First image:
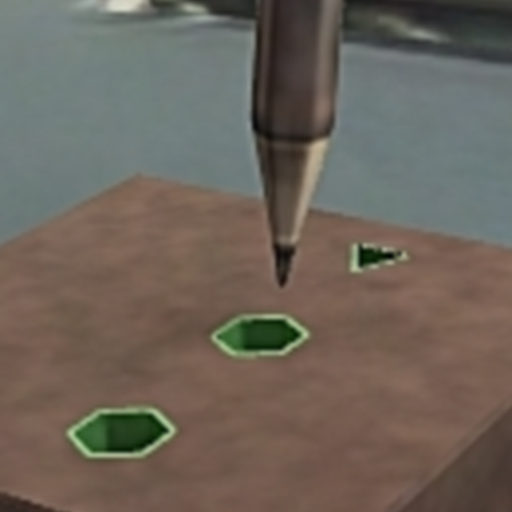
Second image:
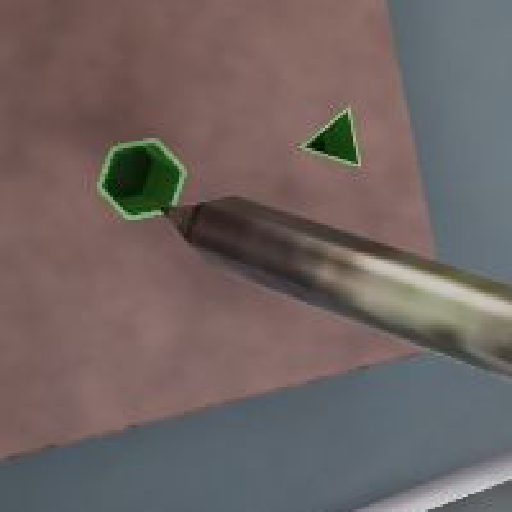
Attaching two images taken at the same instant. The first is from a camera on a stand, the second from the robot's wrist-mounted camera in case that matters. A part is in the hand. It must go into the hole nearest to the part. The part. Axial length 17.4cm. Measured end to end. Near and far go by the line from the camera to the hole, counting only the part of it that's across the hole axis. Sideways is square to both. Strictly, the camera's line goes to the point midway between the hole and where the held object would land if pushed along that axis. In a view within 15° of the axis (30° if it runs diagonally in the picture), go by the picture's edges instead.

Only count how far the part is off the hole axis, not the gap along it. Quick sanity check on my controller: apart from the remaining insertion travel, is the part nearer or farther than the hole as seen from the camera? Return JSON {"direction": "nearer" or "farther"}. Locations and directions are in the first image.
{"direction": "nearer"}
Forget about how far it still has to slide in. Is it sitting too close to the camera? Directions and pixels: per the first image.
Yes
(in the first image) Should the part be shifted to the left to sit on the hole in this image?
Yes
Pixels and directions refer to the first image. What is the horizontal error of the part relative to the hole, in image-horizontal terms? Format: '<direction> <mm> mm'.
right 2.2 mm
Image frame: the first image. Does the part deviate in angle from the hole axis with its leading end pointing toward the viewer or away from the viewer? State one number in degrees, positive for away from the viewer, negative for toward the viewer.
-4.8
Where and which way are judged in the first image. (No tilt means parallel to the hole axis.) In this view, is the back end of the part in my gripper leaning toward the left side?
No
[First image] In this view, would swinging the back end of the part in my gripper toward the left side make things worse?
No
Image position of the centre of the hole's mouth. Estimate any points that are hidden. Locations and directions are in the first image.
(259, 335)
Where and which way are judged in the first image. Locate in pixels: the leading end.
(281, 285)
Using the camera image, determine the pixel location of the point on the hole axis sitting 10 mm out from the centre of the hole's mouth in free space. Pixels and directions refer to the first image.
(254, 230)
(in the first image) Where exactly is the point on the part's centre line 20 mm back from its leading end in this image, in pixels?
(296, 62)
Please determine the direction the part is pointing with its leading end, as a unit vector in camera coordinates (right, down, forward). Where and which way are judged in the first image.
[-0.07, 0.99, 0.14]
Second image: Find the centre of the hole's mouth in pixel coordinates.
(142, 179)
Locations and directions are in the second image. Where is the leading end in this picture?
(162, 209)
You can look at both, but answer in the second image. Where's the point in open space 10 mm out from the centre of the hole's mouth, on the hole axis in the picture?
(167, 191)
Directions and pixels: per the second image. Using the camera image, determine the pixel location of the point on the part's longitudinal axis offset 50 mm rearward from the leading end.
(393, 291)
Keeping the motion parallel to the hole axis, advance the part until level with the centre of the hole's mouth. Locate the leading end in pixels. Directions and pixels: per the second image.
(149, 202)
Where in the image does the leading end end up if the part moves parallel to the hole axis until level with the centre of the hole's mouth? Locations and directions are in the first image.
(284, 340)
